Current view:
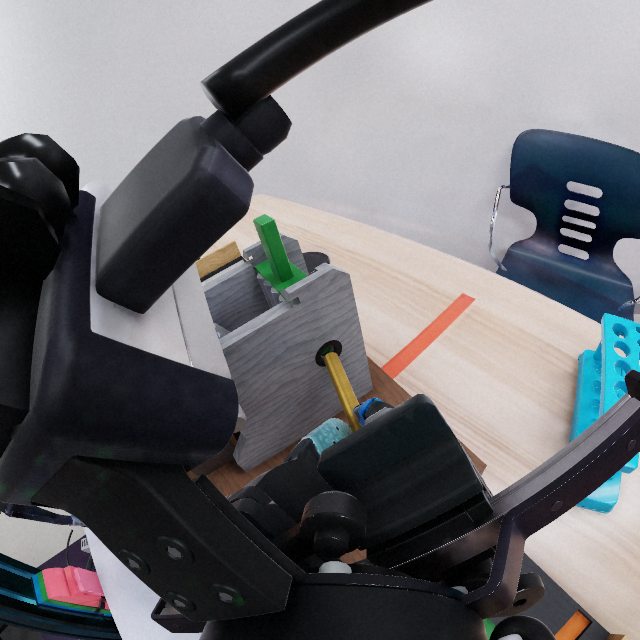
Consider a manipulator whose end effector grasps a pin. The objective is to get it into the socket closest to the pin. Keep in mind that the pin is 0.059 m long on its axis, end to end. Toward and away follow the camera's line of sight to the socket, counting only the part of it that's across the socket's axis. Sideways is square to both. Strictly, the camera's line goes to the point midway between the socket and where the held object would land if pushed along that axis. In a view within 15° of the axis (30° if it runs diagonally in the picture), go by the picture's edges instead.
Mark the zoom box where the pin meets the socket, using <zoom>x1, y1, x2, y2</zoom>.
<zoom>280, 310, 380, 410</zoom>
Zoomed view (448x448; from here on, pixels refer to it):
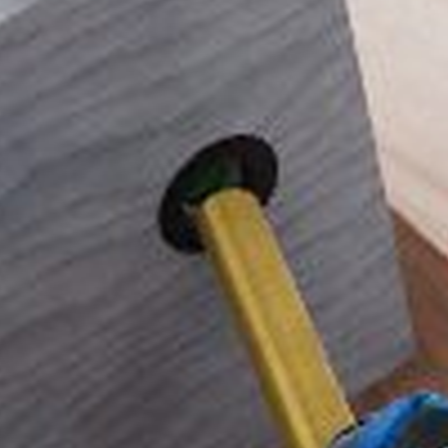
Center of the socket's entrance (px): (219, 194)
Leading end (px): (225, 210)
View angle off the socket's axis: 51°
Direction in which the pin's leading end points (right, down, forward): [-0.27, -0.62, 0.74]
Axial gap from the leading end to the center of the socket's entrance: 6 mm
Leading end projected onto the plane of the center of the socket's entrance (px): (201, 184)
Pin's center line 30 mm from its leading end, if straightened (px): (369, 367)
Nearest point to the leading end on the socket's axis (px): (242, 220)
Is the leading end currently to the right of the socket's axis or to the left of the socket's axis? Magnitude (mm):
Left, 1 mm
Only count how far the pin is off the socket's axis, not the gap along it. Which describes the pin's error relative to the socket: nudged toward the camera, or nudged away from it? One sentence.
It's nudged toward the camera.
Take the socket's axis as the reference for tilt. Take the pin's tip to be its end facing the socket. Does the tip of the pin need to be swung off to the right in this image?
No.
